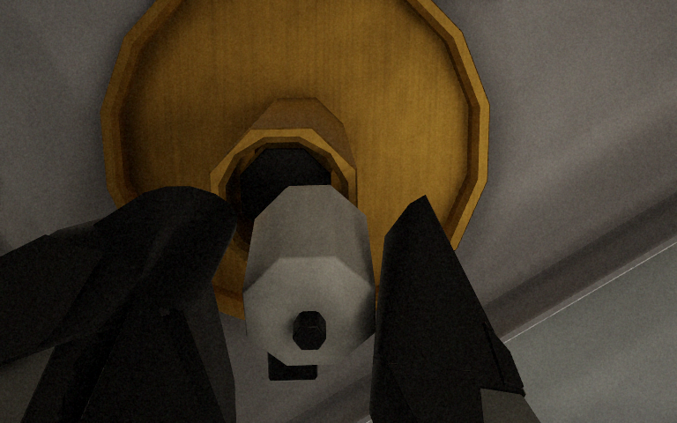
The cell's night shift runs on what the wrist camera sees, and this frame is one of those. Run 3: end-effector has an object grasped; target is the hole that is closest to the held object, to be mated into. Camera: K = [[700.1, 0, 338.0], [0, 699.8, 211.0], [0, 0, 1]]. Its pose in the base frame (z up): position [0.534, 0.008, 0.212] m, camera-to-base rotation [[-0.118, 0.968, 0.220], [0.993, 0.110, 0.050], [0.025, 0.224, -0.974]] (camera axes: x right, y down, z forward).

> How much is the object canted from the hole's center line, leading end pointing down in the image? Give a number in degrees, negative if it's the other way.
-14

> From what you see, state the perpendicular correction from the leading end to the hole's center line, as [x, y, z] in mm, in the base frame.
[-2.4, -4.7, 0.0]

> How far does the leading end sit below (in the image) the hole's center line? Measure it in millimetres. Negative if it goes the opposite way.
+2.9

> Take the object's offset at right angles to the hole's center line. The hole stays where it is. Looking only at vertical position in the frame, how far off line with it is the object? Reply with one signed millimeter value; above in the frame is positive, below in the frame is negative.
-2.9 mm

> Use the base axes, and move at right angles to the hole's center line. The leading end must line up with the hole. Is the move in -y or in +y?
-y

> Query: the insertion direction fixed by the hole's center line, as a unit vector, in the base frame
[0.00, 0.00, -1.00]

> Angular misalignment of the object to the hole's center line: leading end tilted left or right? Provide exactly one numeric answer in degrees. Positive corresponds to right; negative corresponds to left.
0

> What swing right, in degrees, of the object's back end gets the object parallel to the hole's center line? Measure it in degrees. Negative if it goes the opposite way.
0

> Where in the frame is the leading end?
[311, 227]

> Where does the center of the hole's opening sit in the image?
[283, 201]

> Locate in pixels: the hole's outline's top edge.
[282, 138]

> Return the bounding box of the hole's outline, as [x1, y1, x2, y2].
[222, 140, 345, 260]

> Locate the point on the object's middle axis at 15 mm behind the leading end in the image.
[310, 282]

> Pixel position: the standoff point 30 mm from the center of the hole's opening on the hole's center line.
[270, 256]

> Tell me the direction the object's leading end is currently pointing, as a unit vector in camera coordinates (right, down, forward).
[-0.02, -0.46, 0.89]

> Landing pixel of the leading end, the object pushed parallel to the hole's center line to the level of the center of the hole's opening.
[312, 219]
